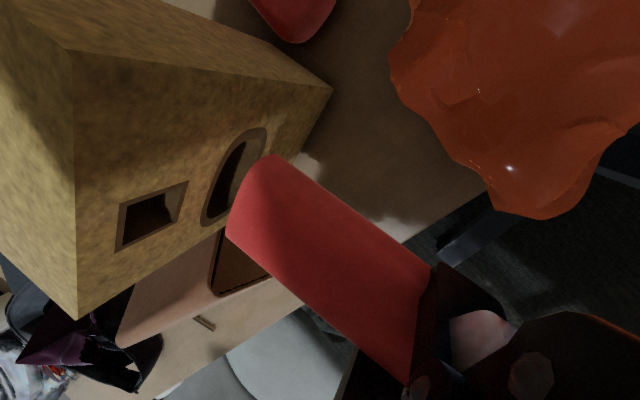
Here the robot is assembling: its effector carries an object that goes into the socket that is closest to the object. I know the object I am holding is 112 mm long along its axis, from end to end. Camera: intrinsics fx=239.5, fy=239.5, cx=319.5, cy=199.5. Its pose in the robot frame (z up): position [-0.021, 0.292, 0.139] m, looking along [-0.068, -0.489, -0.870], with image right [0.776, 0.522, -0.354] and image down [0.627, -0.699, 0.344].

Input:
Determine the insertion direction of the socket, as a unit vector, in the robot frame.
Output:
[-1.00, -0.03, 0.00]
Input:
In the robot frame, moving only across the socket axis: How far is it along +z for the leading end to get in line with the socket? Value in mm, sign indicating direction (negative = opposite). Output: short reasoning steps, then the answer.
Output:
Move toward the bottom of the picture ≈ -0.8 mm, along [0.02, -0.78, 0.62]
Move to the far side ≈ 4.3 mm, along [0.02, -0.62, -0.78]
z: -0.8 × 0.62 + 4.3 × -0.78 = -3.8 mm
Answer: -3.8
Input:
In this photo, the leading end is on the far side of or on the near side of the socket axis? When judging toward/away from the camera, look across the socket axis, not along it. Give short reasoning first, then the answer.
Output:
Leading end at (252, 198), socket at (233, 180)
Gap along the axis ≈ 12.1 mm
Pushed straight in, it lands at (228, 179)
Its miss has a component of 4.4 px to the near side
Scale that way ≈ 1.03 px/mm
Offset = 4.4 / 1.03 = 4.3 mm
Answer: near side
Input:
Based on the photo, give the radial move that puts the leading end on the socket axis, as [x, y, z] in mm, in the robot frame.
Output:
[0.1, -2.1, -3.9]
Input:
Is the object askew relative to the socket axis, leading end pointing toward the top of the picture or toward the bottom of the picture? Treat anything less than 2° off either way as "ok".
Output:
ok
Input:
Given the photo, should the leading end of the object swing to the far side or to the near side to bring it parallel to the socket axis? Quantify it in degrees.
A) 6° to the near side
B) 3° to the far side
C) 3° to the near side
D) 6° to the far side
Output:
A
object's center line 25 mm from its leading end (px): (301, 236)
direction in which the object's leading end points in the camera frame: [-0.79, -0.58, 0.18]
